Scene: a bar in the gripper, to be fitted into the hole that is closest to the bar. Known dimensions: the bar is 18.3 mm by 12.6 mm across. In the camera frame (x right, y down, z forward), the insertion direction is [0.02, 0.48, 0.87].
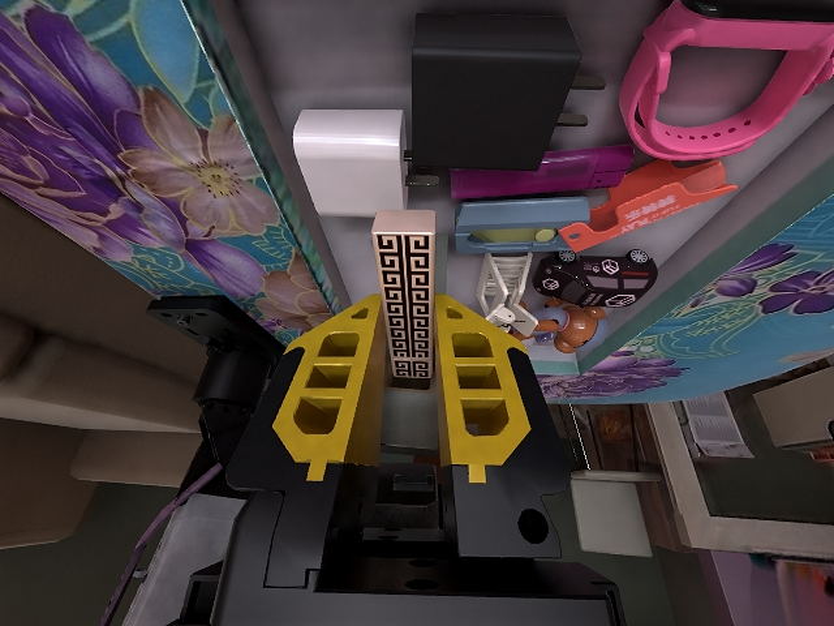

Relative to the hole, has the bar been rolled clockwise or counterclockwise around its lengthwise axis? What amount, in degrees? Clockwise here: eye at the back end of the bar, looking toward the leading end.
counterclockwise, 2 deg

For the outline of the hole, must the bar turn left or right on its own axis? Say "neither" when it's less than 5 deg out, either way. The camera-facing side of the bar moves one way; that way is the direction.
neither

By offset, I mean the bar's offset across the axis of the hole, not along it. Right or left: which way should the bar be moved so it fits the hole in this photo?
left

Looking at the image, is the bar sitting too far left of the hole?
No

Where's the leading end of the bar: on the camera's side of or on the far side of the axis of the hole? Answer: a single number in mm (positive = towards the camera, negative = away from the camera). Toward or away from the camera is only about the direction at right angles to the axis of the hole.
-1.5

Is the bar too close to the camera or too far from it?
Too far

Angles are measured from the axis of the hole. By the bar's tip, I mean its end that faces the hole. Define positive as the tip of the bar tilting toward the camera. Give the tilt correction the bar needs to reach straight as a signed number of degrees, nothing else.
-12

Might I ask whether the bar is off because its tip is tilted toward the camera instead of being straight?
Yes

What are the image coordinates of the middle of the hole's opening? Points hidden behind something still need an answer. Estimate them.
(409, 373)

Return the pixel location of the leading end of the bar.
(413, 367)

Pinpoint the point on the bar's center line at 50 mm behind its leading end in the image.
(408, 293)

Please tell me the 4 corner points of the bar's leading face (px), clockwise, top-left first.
(396, 355), (431, 357), (431, 379), (393, 378)

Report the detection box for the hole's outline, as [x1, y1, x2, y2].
[385, 356, 431, 390]

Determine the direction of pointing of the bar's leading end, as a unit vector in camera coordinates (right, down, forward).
[0.02, 0.66, 0.75]

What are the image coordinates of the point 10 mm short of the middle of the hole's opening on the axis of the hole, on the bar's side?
(408, 366)

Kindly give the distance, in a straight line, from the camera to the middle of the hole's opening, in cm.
15.5 cm

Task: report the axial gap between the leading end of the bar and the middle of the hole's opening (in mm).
3.2 mm

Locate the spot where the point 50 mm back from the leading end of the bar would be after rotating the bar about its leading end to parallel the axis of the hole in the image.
(408, 318)

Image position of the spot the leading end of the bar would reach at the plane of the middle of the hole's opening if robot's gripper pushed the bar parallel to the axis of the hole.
(413, 369)

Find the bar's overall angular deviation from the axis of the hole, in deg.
12 deg
